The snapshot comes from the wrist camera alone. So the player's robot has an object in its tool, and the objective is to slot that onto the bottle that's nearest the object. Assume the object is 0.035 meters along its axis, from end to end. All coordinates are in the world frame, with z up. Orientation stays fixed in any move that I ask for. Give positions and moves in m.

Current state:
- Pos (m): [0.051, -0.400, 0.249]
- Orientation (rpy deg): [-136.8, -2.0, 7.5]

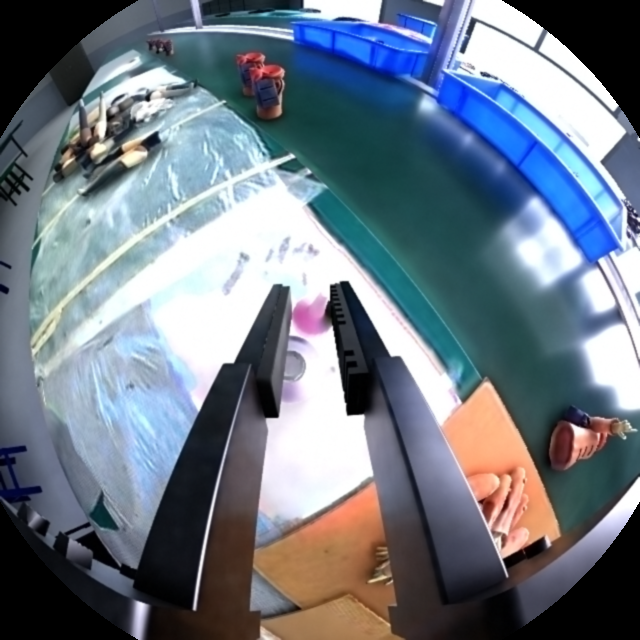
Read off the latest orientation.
[-136.8, -2.0, 7.5]

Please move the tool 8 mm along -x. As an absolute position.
[0.043, -0.400, 0.249]
